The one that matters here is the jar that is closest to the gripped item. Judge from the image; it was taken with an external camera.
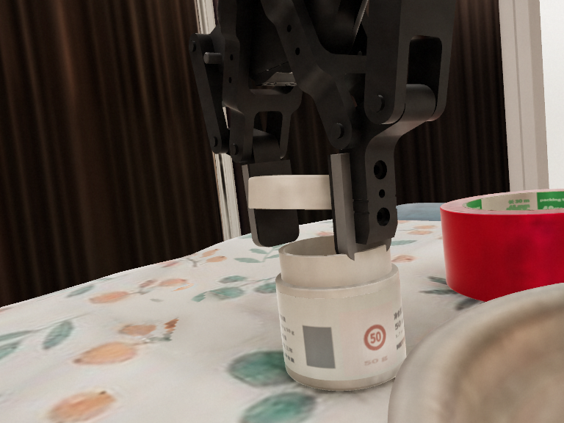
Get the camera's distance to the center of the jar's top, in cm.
18.5 cm

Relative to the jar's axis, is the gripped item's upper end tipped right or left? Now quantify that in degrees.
6° right

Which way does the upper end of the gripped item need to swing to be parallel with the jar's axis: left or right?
left

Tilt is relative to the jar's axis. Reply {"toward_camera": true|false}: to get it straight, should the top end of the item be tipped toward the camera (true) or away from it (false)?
{"toward_camera": true}

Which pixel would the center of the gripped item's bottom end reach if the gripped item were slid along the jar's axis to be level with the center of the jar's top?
(315, 241)

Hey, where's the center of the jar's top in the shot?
(333, 244)

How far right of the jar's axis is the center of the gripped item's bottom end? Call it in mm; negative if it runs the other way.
-7.0

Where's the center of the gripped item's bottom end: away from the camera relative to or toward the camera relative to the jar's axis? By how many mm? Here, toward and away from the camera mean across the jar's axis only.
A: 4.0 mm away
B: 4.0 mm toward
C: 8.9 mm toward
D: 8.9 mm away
D

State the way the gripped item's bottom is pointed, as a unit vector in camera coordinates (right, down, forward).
[0.00, 1.00, 0.02]

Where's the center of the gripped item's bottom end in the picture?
(311, 208)
